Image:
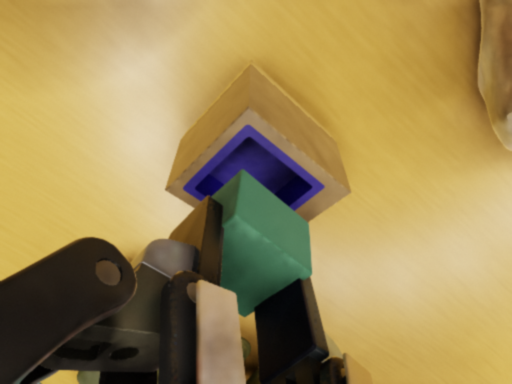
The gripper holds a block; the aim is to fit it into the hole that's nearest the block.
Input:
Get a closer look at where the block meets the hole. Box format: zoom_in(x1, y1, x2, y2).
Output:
zoom_in(110, 40, 360, 290)
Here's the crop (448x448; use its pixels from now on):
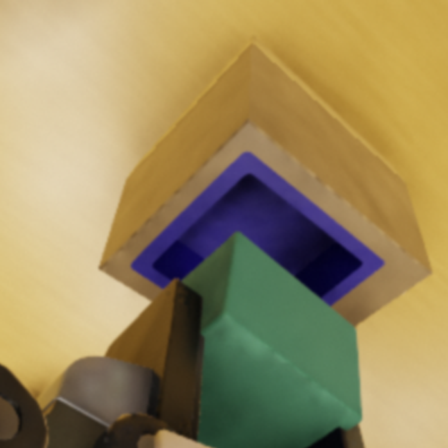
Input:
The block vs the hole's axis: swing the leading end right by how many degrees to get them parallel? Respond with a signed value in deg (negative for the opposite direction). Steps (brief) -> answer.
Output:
Leading end at (245, 325)
20 mm back along its center line: (240, 395)
If it were straight, that would be at (243, 401)
The difference has a component of 2.7 px left
At about 5.36 px/mm, that's 2.7 / 5.36 = 0.5 mm
Its tail end leans asin(0.5 / 20) = 1° that way, so its leading end points right
Answer: -1
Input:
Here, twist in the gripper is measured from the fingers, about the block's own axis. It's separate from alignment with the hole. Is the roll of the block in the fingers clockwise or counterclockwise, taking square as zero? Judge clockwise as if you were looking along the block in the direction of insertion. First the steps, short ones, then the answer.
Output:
Across its leading end, its midline runs from (181, 277) to (303, 369)
Square in the fingers, that would run from (179, 279) to (306, 367)
So it's rolled about 2° clockwise
Answer: Clockwise
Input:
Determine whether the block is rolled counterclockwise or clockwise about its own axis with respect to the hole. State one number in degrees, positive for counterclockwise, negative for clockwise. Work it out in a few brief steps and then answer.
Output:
Across its leading end, its midline runs from (181, 277) to (303, 369)
Matched to the hole, that would run from (180, 278) to (305, 368)
So it's rolled about 1° clockwise
Answer: -1
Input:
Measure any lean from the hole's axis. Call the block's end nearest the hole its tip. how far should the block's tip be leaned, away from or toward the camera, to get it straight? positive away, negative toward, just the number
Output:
-5°
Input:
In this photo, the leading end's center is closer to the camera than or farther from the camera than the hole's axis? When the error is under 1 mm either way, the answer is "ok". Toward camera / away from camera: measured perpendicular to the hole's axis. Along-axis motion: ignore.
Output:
ok
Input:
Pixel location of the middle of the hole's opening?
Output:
(257, 266)
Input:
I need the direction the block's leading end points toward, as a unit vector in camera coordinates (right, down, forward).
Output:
[0.03, -0.58, 0.81]
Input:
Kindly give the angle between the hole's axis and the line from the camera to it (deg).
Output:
40 deg
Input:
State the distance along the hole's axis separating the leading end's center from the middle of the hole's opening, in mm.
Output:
20.0 mm
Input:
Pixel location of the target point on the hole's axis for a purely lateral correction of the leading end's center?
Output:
(256, 326)
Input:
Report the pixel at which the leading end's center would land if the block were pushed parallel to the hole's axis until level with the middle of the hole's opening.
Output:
(248, 264)
